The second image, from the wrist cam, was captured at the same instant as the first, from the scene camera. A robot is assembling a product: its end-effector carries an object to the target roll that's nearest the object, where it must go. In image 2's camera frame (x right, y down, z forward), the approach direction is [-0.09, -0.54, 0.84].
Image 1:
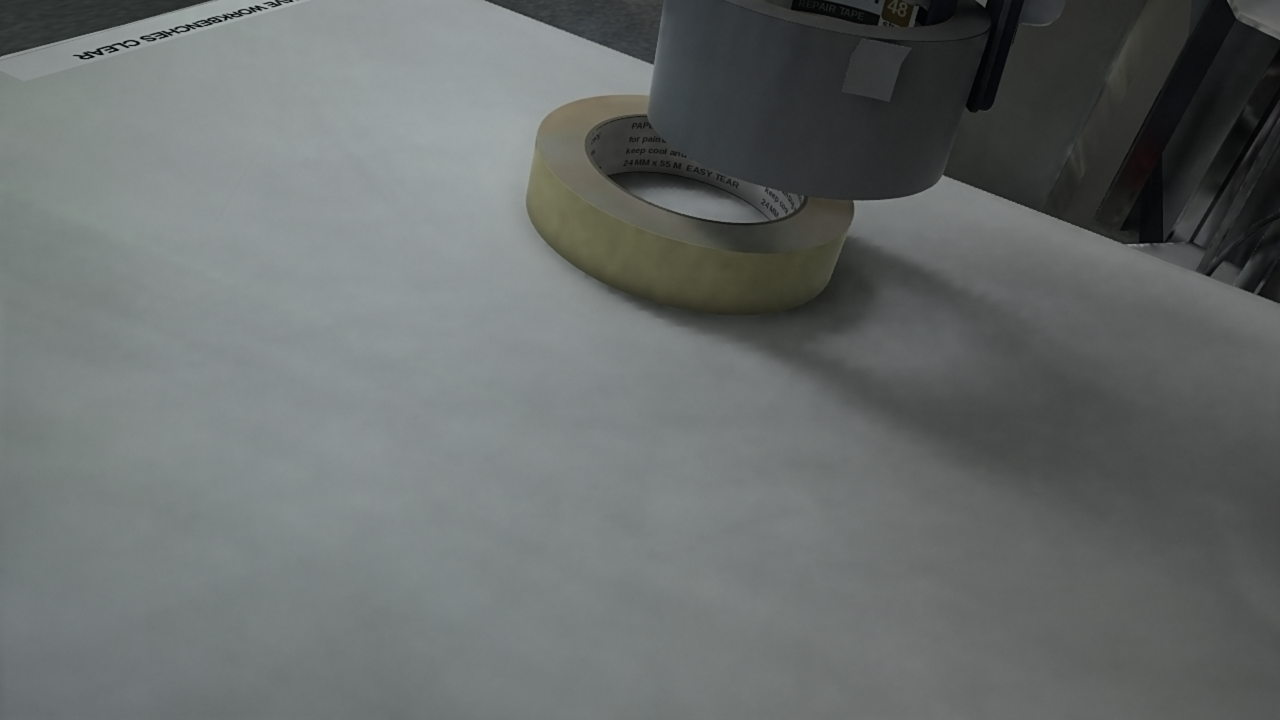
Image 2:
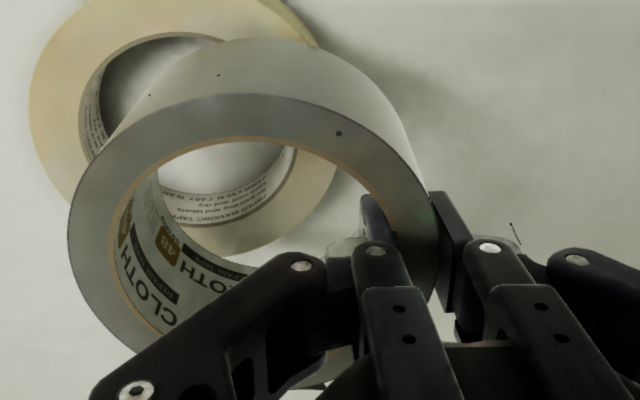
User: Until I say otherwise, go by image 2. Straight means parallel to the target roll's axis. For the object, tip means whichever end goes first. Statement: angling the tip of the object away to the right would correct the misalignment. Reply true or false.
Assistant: false

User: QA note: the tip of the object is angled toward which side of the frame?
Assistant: Right

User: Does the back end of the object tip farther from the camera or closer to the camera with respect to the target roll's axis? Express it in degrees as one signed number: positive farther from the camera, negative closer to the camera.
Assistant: -1
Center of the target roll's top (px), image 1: (697, 165)
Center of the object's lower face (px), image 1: (795, 132)
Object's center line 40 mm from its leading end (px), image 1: (823, 14)
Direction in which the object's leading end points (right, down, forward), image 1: [-0.14, 0.82, 0.55]
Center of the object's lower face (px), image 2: (268, 182)
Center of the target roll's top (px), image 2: (191, 140)
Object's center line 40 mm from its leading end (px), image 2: (259, 249)
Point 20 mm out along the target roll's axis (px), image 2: (185, 165)
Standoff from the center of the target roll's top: 23.3 mm
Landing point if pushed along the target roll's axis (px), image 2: (267, 151)
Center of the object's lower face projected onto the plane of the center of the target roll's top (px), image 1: (775, 192)
